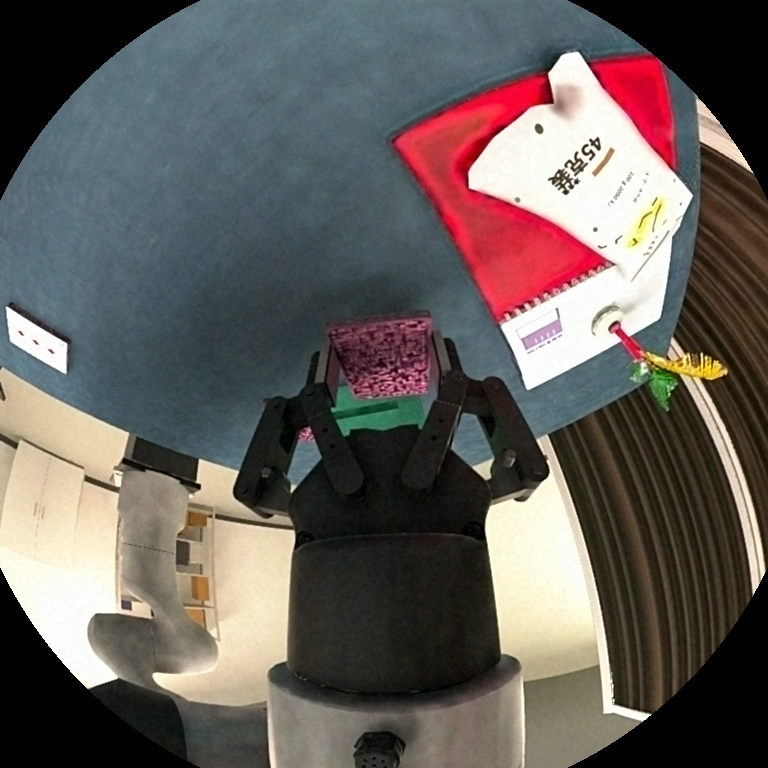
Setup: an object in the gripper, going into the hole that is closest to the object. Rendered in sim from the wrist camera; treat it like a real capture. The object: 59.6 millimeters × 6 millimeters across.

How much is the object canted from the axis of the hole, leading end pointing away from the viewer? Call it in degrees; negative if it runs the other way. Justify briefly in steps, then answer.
If it were straight, the object would be seen about 33° from end-on
It's seen about 27° from end-on
Its rear end leans 33 - 27 = 6° toward the viewer, so its leading end points away from the viewer
Answer: 6
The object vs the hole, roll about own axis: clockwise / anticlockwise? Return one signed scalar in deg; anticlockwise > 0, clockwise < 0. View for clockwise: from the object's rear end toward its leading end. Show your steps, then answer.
Across its leading end, its midline runs from (355, 396) to (427, 389)
Matched to the hole, that would run from (355, 400) to (426, 386)
So it's rolled about 6° clockwise
Answer: -6
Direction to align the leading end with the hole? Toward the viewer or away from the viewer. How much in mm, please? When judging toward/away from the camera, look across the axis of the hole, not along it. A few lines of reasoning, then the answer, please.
Leading end at (391, 393), hole at (365, 410)
Gap along the axis ≈ 34.9 mm
Pushed straight in, it lands at (394, 414)
Its miss has a component of 10.9 px toward the viewer
Scale that way ≈ 0.95 px/mm
Offset = 10.9 / 0.95 = 11.5 mm
Answer: Away, 11.5 mm
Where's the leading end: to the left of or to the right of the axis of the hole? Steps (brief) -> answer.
Leading end at (391, 393), hole at (365, 410)
Gap along the axis ≈ 34.9 mm
Pushed straight in, it lands at (394, 414)
Its miss has a component of 27.4 px to the right
Scale that way ≈ 1.1 px/mm
Offset = 27.4 / 1.1 = 24.9 mm
Answer: Right
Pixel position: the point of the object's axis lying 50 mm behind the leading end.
(384, 358)
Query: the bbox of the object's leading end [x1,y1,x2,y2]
[355, 386, 427, 399]
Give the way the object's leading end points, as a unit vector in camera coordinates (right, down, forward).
[0.10, 0.48, 0.87]
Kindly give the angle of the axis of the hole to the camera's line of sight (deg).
31°
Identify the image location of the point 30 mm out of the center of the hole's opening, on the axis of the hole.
(359, 392)
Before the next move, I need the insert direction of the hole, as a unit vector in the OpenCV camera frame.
[0.11, 0.57, 0.82]
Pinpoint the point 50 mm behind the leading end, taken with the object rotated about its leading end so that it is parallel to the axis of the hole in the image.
(384, 352)
